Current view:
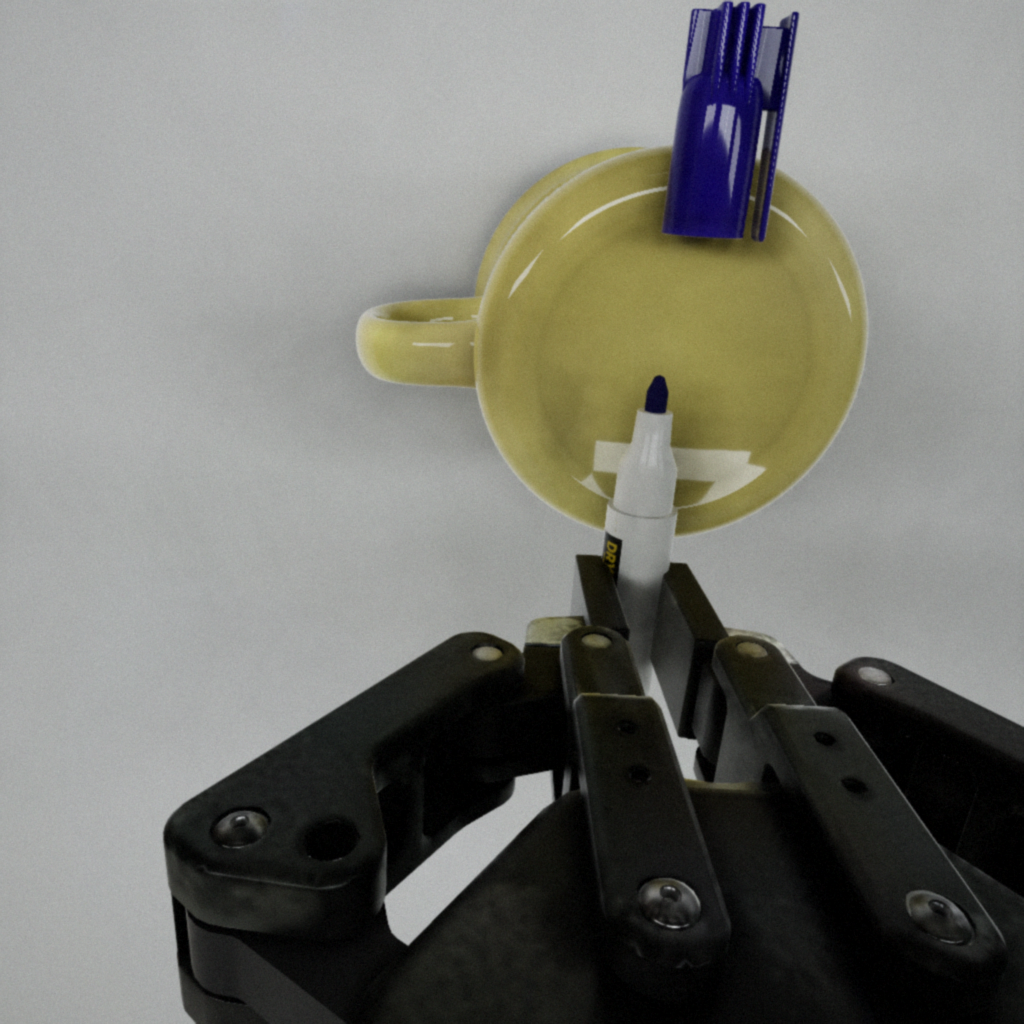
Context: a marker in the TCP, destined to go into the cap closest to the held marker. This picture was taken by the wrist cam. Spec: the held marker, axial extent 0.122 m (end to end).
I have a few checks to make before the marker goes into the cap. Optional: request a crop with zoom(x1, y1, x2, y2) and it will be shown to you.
zoom(530, 190, 900, 560)
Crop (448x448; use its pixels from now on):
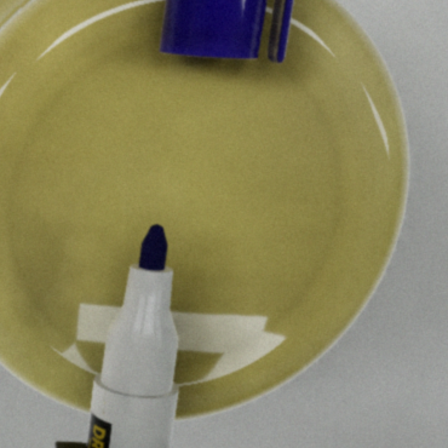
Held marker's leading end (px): (157, 223)
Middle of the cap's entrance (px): (207, 55)
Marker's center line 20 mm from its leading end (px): (142, 337)
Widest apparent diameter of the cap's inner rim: 83 px
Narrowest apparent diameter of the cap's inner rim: 3 px
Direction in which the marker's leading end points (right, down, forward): [0.07, -0.94, -0.34]
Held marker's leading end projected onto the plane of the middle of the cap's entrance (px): (180, 55)
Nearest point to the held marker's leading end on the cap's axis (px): (183, 218)

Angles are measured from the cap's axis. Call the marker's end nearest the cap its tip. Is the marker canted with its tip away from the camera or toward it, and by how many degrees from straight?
Tip away from the camera, 3°

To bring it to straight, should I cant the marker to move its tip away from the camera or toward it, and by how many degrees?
Tip toward the camera, 3°

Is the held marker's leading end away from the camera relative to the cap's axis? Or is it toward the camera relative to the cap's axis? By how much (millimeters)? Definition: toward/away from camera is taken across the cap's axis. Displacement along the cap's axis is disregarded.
Unclear from this view: probably between 17.0 mm toward and 5.0 mm away. A closer look or another angle would help.

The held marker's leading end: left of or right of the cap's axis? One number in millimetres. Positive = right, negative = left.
-4.3

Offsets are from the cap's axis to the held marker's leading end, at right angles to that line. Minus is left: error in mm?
-4.3 mm

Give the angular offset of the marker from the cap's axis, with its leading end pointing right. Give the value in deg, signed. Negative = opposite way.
0
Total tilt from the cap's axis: 3°
